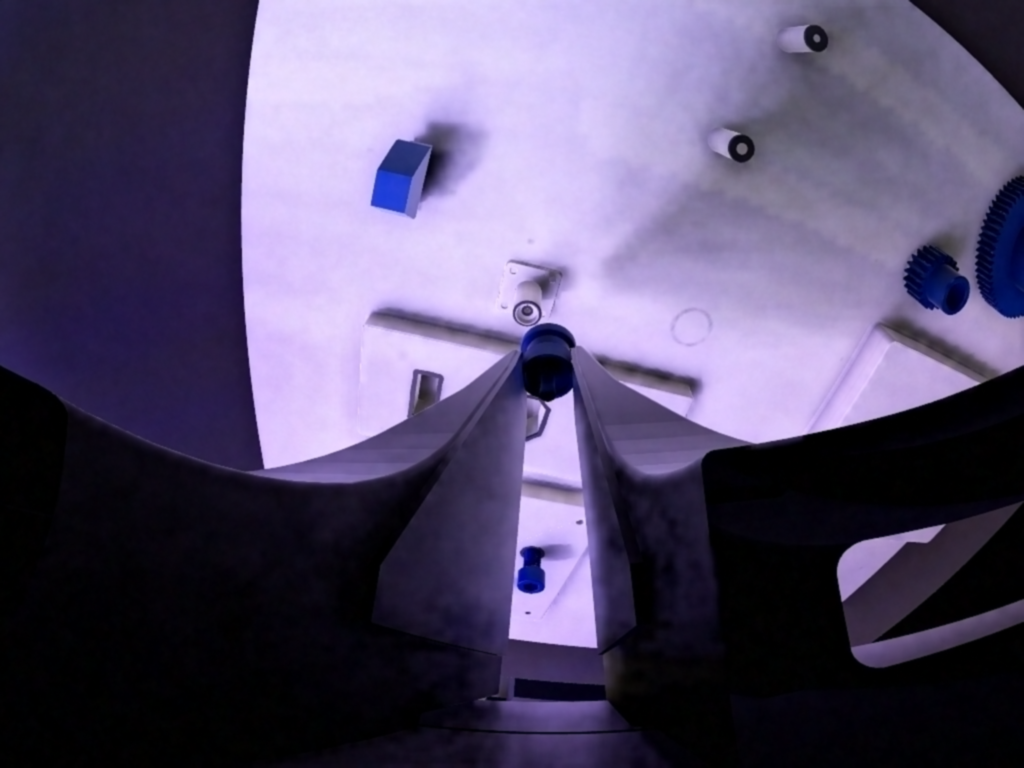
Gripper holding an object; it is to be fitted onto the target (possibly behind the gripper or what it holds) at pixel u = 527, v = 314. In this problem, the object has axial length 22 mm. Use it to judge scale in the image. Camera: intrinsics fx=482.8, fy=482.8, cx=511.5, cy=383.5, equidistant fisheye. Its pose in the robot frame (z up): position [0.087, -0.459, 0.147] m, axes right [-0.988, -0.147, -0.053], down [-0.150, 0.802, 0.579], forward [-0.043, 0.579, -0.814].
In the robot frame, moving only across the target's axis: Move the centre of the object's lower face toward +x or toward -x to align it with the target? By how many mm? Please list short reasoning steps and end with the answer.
Move to the right ≈ -6.1 mm, along [-0.99, -0.16, 0.00]
Move further from the camera ≈ -2.0 mm, along [-0.16, 0.99, 0.00]
x: -6.1 × -0.99 + -2.0 × -0.16 = 6.4 mm
Final answer: +x, 6.4 mm
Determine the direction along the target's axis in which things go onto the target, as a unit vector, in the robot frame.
[0.00, 0.00, -1.00]
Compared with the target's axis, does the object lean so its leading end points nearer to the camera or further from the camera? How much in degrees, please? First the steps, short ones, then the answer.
If it were straight, the object would be seen about 31° from end-on
It's seen about 32° from end-on
Its tail end leans 32 - 31 = 1° further from the camera, so its leading end points nearer to the camera
Final answer: nearer, 1 deg
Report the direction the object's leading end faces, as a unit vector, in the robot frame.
[0.00, -0.02, -1.00]
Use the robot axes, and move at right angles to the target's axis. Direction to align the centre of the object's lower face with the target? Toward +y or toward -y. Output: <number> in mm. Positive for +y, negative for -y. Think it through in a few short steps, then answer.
Move to the right ≈ -6.1 mm, along [-0.99, -0.16, 0.00]
Move further from the camera ≈ -2.0 mm, along [-0.16, 0.99, 0.00]
y: -6.1 × -0.16 + -2.0 × 0.99 = -1.0 mm
Final answer: -1.0
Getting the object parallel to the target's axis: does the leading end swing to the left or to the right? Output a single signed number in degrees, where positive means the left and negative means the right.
0
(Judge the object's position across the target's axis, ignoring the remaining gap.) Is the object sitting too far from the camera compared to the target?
Yes
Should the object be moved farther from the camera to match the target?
No
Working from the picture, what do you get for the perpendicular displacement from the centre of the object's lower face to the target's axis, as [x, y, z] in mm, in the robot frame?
[6.3, -1.0, 0.0]
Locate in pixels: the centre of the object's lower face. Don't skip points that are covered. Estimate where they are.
(548,346)
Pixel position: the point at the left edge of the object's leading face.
(520,345)
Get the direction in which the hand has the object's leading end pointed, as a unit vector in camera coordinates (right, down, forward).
[0.06, -0.59, 0.80]
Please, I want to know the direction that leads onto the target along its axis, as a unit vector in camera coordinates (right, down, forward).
[0.05, -0.58, 0.81]
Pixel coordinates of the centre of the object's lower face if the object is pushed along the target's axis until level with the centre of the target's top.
(548,320)
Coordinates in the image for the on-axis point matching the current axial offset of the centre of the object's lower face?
(525,339)
